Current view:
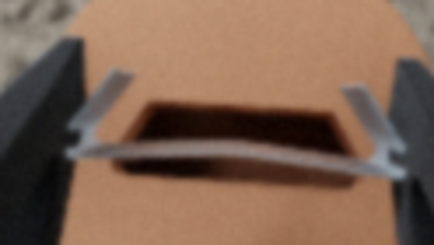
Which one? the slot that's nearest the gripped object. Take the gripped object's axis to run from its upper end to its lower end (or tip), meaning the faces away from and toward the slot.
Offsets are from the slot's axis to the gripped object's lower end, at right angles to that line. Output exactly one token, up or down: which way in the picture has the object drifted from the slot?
up
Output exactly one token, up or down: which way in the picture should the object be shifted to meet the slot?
down
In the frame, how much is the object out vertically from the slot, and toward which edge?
2.6 mm, toward the top edge
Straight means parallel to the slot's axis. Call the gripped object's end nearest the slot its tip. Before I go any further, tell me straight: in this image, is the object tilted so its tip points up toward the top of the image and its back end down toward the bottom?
Yes
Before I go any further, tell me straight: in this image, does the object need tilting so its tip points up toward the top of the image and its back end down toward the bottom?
No
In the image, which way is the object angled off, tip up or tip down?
Tip up
